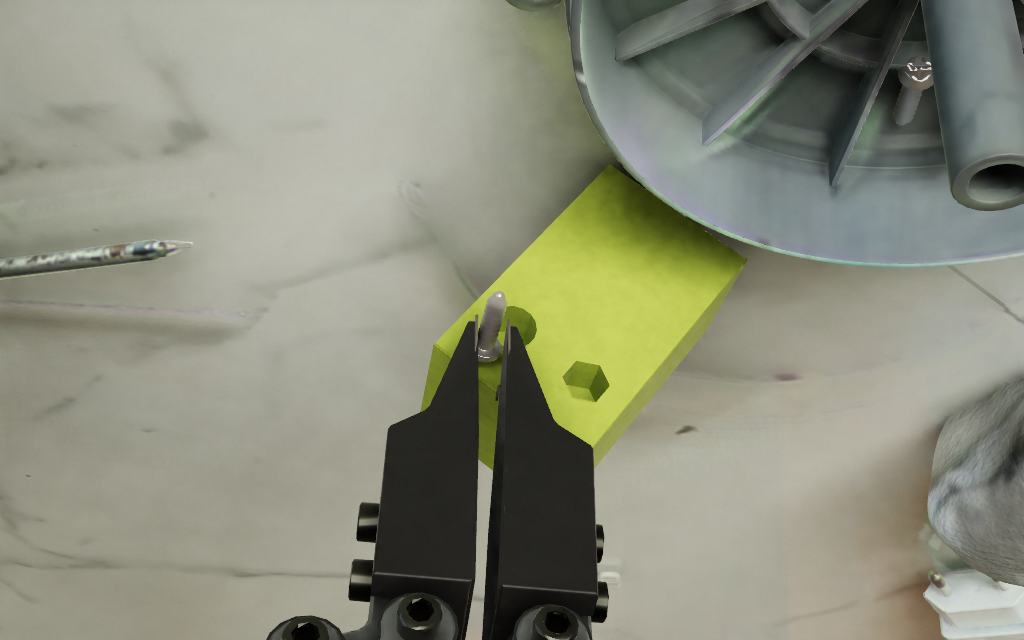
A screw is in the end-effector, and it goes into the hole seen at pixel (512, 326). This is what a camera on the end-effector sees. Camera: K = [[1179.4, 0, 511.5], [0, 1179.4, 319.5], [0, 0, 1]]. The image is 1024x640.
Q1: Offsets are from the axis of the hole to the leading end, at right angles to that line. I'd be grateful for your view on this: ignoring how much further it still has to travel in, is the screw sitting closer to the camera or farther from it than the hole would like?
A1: closer
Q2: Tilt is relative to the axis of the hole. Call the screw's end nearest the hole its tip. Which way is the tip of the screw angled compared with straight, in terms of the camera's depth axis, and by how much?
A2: Toward the camera, 13°
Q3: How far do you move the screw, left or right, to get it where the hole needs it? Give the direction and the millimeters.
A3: 3.8 mm right
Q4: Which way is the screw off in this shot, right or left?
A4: It's off to the left.
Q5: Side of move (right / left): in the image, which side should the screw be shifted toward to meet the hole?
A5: Right
